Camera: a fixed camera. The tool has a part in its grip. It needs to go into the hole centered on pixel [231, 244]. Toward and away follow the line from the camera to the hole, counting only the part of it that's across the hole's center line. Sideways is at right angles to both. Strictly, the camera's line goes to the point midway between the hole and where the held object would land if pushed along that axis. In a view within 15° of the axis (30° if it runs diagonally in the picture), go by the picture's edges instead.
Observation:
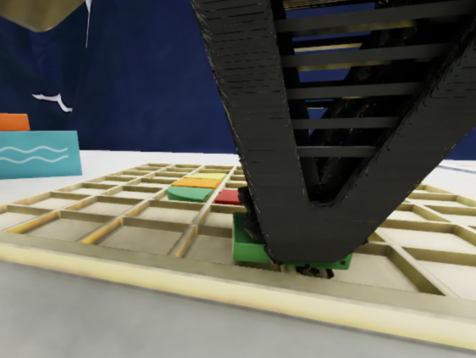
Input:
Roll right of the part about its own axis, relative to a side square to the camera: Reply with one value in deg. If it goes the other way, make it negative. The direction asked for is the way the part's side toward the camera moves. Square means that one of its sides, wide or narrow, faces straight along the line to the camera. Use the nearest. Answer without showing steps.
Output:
+12
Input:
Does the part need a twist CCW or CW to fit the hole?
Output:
It needs a 6° twist CW.
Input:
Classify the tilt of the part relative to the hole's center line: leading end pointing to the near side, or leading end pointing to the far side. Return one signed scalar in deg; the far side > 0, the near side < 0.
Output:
+1
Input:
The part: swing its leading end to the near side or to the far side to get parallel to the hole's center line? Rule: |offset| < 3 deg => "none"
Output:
none
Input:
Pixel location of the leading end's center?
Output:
(279, 243)
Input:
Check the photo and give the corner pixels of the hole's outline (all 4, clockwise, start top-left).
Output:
(196, 224), (280, 233), (285, 273), (172, 256)
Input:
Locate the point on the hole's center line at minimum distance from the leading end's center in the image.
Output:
(232, 239)
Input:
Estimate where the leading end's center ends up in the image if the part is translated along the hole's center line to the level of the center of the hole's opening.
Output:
(278, 248)
